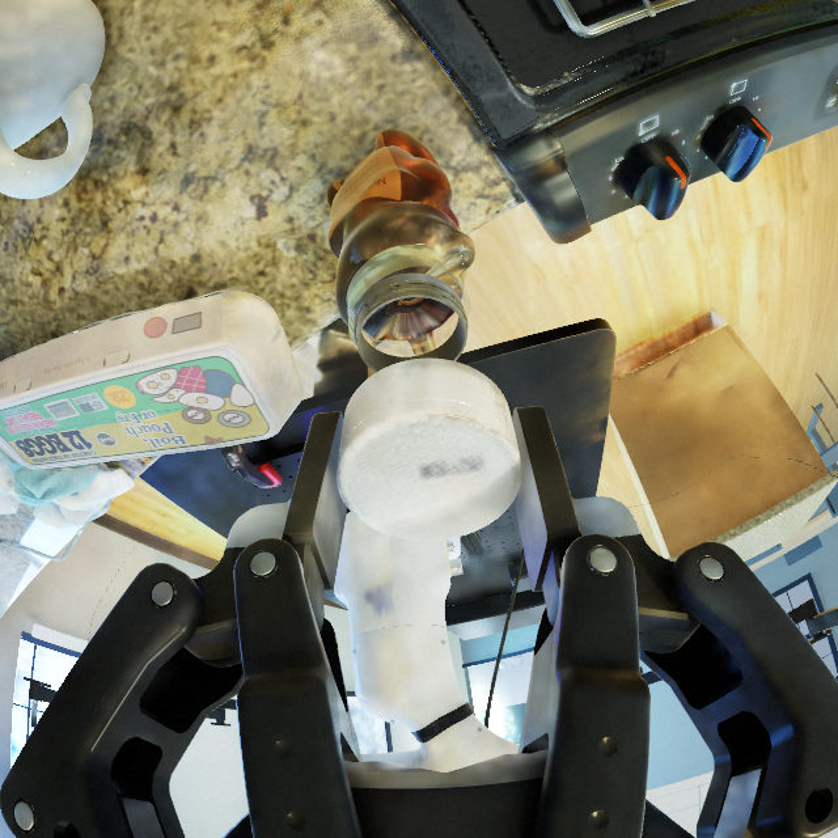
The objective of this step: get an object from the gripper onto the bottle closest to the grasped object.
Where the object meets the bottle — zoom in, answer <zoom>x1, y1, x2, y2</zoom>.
<zoom>210, 220, 590, 600</zoom>
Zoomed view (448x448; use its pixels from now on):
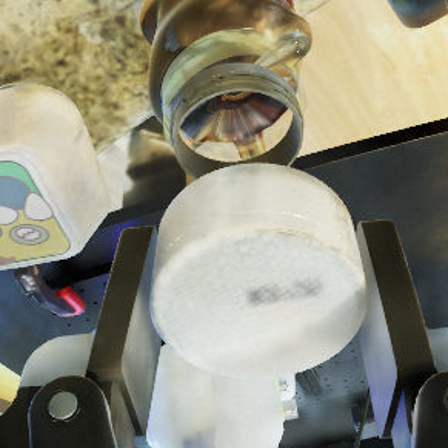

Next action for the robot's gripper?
Tilt the object's rear end 4° right and 13° farther from the camera, pivoting on its leading end. Then guide it straight on.

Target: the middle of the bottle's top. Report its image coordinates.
[238, 142]

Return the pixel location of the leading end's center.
[256, 248]

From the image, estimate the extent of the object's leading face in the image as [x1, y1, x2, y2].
[158, 162, 353, 316]

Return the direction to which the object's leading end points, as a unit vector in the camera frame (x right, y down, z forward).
[-0.01, -0.61, 0.79]

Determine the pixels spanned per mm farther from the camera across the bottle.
3.0

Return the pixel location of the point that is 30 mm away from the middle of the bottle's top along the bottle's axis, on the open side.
[253, 234]

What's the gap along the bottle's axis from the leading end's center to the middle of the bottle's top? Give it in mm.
34 mm

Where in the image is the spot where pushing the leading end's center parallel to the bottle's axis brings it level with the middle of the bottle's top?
[239, 143]
